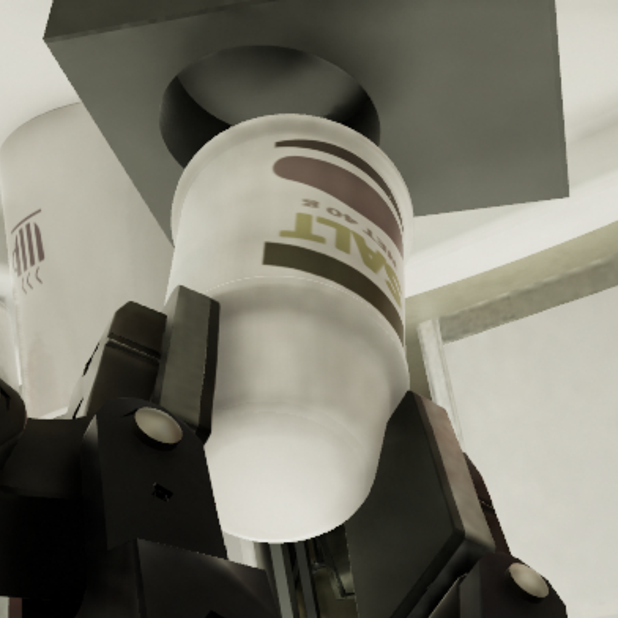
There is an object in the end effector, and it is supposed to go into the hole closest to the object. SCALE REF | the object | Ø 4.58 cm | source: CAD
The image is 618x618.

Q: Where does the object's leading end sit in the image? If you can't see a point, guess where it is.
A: (293, 225)
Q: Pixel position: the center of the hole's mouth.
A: (269, 131)
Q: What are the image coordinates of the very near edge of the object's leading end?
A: (304, 113)
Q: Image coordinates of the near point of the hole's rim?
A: (275, 45)
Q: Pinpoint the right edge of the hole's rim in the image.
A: (379, 143)
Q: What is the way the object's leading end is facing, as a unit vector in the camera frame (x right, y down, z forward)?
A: [0.02, -0.63, 0.77]
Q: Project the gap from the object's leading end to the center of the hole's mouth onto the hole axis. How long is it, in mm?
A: 33.0 mm
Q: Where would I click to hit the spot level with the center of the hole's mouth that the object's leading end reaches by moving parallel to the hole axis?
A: (302, 99)
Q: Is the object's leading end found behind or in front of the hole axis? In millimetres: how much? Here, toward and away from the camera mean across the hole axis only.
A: In front, 10.4 mm
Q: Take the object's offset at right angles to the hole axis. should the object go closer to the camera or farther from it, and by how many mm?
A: farther from the camera, 10.4 mm
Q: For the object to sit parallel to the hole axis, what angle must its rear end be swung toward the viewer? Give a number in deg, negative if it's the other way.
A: -21
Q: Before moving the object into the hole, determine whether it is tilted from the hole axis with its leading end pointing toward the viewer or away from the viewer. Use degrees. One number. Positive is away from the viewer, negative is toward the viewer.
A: +21
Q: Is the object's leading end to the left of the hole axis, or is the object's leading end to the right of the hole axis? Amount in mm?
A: Right, 6.3 mm
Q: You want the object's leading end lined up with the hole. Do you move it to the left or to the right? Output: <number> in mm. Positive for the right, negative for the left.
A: -6.3
